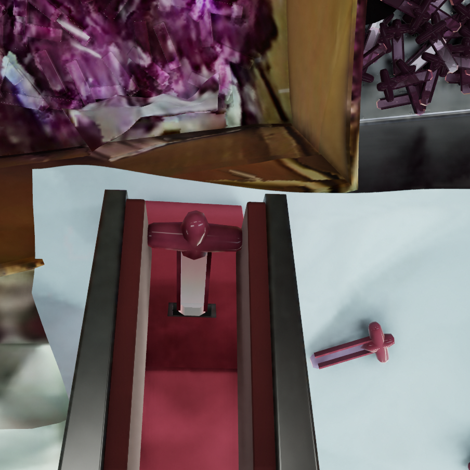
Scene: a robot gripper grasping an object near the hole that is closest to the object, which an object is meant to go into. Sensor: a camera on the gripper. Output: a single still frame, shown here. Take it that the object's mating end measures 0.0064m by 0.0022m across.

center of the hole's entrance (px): (192, 309)
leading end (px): (192, 311)
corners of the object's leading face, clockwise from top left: (179, 307), (205, 308), (205, 316), (178, 315)
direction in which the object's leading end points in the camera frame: [-0.07, 0.66, 0.75]
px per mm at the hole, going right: 4.6
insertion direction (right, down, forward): [-0.07, 0.91, 0.41]
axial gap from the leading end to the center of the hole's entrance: 2 mm
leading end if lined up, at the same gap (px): (192, 303)
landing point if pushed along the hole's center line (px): (191, 318)
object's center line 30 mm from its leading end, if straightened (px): (198, 180)

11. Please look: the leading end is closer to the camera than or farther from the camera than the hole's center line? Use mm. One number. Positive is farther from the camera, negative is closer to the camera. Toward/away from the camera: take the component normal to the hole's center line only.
-3

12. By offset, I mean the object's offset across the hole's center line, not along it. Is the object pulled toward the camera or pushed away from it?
pulled

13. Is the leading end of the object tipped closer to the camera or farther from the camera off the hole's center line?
farther

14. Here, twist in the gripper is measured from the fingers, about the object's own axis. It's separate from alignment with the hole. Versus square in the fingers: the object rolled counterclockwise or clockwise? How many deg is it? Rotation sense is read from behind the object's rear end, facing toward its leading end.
clockwise, 1.7°

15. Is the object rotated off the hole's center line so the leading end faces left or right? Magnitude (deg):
right, 0.3°
